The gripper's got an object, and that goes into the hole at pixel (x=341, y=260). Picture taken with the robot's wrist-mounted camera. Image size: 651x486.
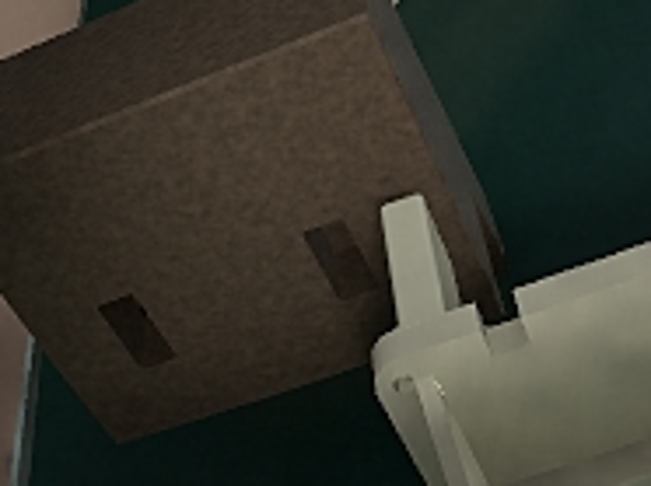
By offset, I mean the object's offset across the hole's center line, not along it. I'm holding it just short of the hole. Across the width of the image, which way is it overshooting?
To the right.
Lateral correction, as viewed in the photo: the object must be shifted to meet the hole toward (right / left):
Left
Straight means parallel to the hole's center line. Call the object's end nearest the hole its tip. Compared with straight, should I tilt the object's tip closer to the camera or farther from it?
Farther from the camera.
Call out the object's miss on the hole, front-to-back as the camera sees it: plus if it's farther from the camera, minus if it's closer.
-10.1 mm
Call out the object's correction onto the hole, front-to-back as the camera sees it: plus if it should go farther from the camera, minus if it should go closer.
+10.1 mm
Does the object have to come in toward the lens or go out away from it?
out
